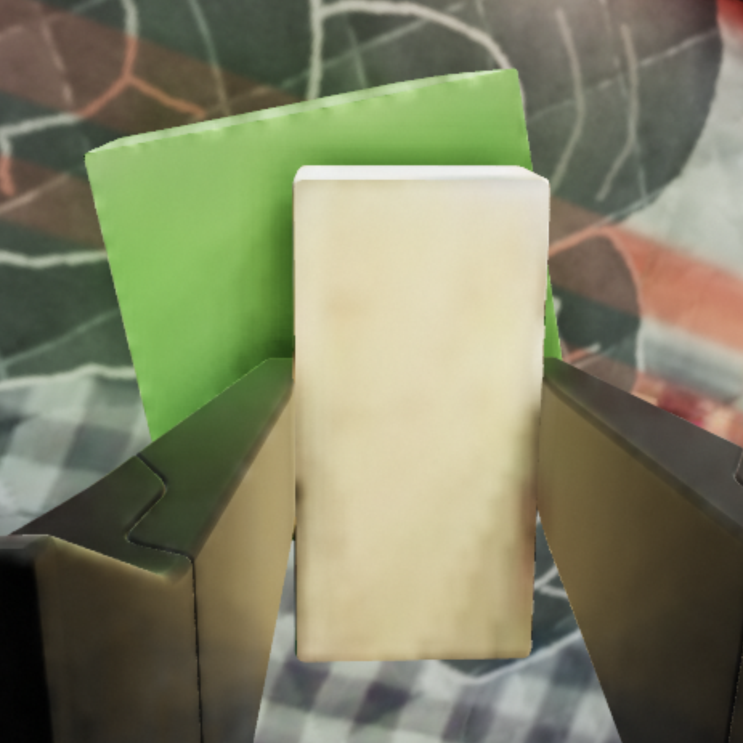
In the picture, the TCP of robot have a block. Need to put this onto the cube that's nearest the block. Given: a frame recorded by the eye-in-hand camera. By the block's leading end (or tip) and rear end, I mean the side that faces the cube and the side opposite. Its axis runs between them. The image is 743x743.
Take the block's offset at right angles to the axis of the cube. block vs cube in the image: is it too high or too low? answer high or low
low

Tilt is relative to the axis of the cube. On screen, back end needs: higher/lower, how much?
Higher, 2°

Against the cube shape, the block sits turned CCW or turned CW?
CW

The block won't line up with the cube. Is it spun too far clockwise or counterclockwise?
It's spun 11° too far clockwise.

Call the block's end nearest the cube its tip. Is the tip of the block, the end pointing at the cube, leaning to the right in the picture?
Yes

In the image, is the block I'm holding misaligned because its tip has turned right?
Yes

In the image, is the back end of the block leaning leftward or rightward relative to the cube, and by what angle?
Leftward, 11°

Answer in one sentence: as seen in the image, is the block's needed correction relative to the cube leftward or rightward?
Its needed correction is leftward.
